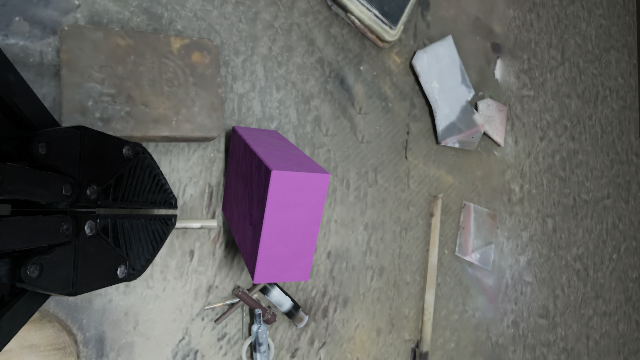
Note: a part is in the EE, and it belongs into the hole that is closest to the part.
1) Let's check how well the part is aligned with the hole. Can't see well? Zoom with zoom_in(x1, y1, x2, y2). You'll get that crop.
zoom_in(150, 180, 270, 300)
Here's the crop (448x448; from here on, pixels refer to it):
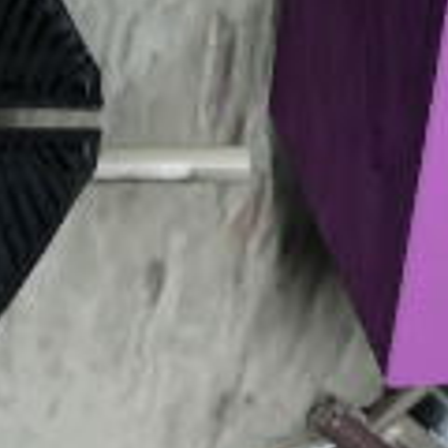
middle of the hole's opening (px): (376, 147)
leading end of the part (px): (249, 164)
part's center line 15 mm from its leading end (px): (126, 165)
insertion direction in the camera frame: [0.90, 0.06, 0.42]
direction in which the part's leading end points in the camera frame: [0.97, 0.02, 0.24]
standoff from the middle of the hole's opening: 16.6 mm
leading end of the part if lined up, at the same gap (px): (250, 145)
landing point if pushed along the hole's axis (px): (376, 165)

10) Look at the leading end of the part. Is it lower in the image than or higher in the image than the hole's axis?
lower

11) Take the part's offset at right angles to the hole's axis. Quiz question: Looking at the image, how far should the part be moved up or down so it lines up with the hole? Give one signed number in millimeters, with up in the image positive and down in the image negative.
+2.4 mm
